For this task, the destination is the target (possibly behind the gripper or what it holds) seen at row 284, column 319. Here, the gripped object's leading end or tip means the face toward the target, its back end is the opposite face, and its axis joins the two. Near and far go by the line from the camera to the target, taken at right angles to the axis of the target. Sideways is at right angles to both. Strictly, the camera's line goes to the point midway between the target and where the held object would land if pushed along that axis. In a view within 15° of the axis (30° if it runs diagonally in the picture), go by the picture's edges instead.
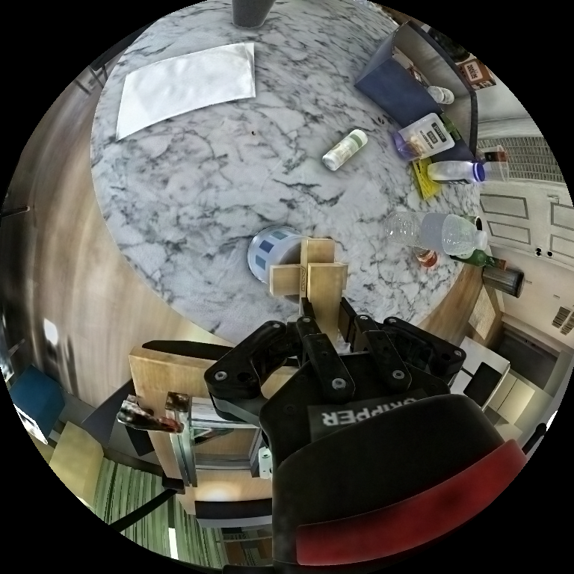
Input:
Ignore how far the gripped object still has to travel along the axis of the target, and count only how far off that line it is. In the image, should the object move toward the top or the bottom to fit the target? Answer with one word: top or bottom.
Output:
top
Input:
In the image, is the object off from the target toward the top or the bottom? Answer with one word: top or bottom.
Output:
bottom
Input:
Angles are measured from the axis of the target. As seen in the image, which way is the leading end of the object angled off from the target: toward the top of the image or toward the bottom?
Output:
top
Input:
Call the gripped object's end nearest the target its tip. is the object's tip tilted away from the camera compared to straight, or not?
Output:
yes
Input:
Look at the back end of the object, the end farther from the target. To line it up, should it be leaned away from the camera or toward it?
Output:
Away
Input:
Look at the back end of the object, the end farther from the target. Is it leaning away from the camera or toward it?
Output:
Toward it
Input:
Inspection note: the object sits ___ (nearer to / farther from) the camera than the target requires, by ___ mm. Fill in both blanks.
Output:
Farther from, 10.8 mm
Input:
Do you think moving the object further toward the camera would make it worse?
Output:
No
